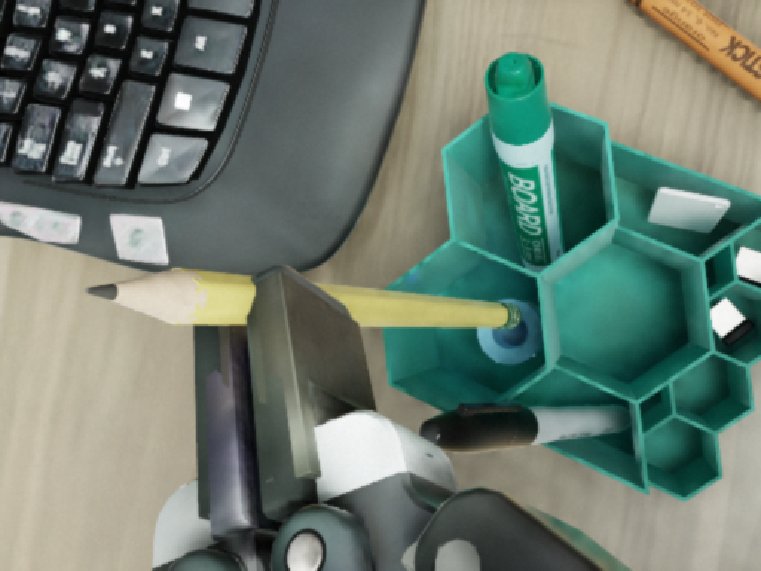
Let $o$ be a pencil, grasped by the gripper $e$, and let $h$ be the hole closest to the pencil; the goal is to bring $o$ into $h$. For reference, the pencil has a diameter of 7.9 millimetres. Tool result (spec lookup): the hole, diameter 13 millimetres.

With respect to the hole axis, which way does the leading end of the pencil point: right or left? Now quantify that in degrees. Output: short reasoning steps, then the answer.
Leading end at [509, 316]
50 mm back along its center line: [457, 312]
If it were straight, that would be at [489, 317]
The difference has a component of 32.9 px left
At about 3.91 px/mm, that's 32.9 / 3.91 = 8.4 mm
Its tail end leans asin(8.4 / 50) = 10° that way, so its leading end points right
Answer: 10 degrees right
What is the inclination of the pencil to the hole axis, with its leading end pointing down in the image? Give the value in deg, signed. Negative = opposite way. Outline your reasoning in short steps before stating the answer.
Leading end at [509, 316]
50 mm back along its center line: [457, 312]
If it were straight, that would be at [489, 317]
The difference has a component of 4.4 px up in the image
At about 3.93 px/mm, that's 4.4 / 3.93 = 1.1 mm
Its tail end leans asin(1.1 / 50) = 1° that way, so its leading end points down in the image
Answer: 1
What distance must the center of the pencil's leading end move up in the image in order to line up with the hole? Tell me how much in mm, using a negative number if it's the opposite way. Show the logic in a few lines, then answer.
Leading end at [509, 316], hole at [509, 331]
Gap along the axis ≈ 49.2 mm
Pushed straight in, it lands at [523, 315]
Its miss has a component of 16.6 px up in the image
Scale that way ≈ 2.7 px/mm
Offset = 16.6 / 2.7 = 6.1 mm
Answer: -6.1
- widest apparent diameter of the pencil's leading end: 25 px
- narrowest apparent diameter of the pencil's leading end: 25 px
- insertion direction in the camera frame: [0.26, 0.03, 0.97]
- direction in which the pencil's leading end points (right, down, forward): [0.41, 0.05, 0.91]
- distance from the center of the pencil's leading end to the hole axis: 8.0 mm
